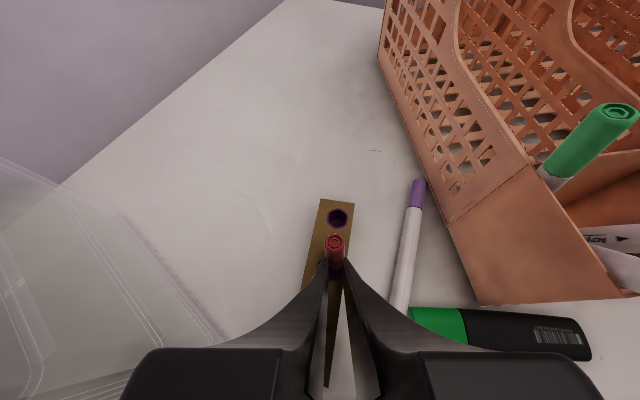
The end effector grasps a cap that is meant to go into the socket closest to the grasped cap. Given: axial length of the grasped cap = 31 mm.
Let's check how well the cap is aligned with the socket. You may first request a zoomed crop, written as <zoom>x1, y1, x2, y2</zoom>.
<zoom>290, 200, 390, 300</zoom>
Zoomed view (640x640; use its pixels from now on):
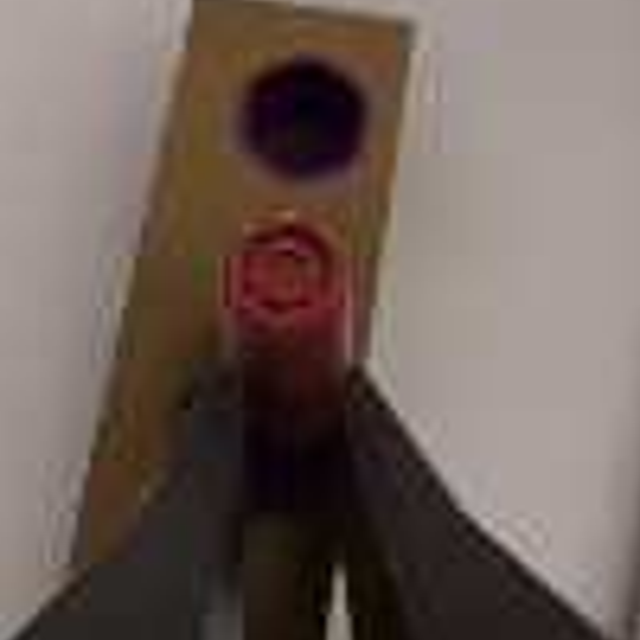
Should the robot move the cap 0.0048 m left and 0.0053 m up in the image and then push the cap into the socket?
Not yet. That move goes the wrong way. Tilt the cap's rear end 8 degrees down in the image, pivoting on its lower end. Move the cap 0.0048 m left and 0.0053 m down in the image. Then slide it straight in.
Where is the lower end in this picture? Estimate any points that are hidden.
(289, 390)
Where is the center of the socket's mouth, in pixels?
(245, 444)
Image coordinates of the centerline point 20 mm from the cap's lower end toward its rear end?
(286, 316)
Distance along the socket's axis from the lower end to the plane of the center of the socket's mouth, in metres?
Can't tell exactly from nearly end-on: probably 0.0000 to 0.0110 m. A side view would help.
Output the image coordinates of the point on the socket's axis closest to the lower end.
(244, 442)
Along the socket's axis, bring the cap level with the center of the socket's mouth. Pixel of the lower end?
(288, 393)
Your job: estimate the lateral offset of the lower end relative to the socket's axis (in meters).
0.0071
